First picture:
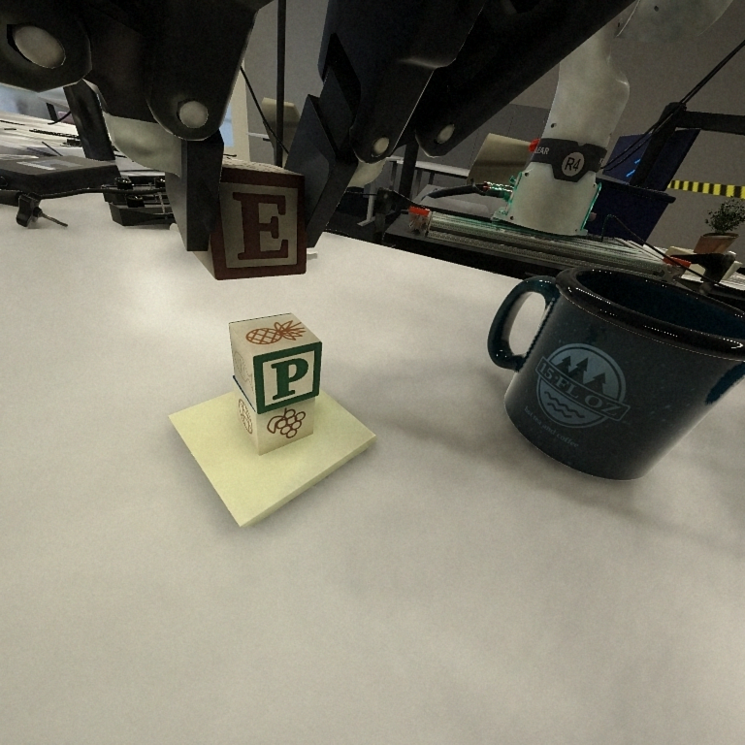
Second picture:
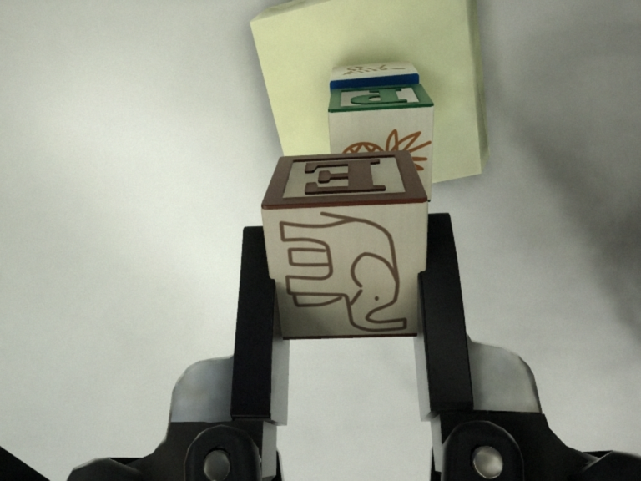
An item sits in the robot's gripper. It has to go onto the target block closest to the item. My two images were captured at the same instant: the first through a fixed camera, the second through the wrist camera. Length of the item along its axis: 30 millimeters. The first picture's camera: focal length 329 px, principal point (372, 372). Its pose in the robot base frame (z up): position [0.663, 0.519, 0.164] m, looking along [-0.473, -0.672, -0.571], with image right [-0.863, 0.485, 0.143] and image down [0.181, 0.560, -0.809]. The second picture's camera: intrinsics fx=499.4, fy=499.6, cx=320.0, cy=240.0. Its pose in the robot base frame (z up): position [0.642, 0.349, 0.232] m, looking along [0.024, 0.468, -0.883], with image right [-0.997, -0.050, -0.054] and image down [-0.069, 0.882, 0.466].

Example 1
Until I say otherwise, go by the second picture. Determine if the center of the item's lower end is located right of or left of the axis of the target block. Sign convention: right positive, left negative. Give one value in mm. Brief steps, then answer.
Leading end at (346, 212), target block at (381, 157)
Gap along the axis ≈ 30.8 mm
Pushed straight on, it lands at (347, 169)
Its miss has a component of 34.8 px left
Scale that way ≈ 3.44 px/mm
Offset = 34.8 / 3.44 = 10.1 mm
Answer: -10.1
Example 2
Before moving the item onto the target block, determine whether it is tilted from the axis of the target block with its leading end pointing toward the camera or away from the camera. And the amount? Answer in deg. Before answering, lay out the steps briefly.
Leading end at (346, 212)
20 mm back along its center line: (346, 251)
If it were straight, that would be at (345, 253)
The difference has a component of 1.8 px toward the camera
At about 4.29 px/mm, that's 1.8 / 4.29 = 0.4 mm
Its rear end leans asin(0.4 / 20) = 1° that way, so its leading end points away from the camera
Answer: away, 1°
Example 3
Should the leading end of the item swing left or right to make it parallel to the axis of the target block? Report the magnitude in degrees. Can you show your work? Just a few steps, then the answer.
Leading end at (346, 212)
20 mm back along its center line: (346, 251)
If it were straight, that would be at (345, 253)
The difference has a component of 1.2 px right
At about 4.9 px/mm, that's 1.2 / 4.9 = 0.2 mm
Its rear end leans asin(0.2 / 20) = 1° that way, so its leading end points left
Answer: right, 1°
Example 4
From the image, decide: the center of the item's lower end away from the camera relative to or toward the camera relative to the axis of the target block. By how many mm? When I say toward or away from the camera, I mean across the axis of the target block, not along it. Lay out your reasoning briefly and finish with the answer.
The second picture: leading end at (346, 212), target block at (381, 157)
The first picture: leading end at (248, 263), target block at (275, 332)
Let g be the gap along the axis, d the offset away from the second picture's camera, and s the offset to the right in the second picture
s ≈ -10.1 mm
In the second picture it looks 11.2 mm out along the axis: 0.32 g + 0.94 d + 0.1 s = 11.2
In the first picture it looks 23.7 mm out along the axis: 0.87 g - 0.45 d + 0.2 s = 23.7
Solving: g = 30.8 mm, d = 2.5 mm
Answer: away, 2.5 mm
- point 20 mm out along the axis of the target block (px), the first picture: (273, 286)
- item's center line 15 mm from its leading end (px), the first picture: (245, 216)
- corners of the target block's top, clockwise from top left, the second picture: (326, 109), (435, 102), (431, 202), (333, 207)
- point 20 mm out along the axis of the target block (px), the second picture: (385, 183)
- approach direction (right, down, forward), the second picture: [0.05, -0.47, 0.88]
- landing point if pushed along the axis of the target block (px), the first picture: (254, 339)
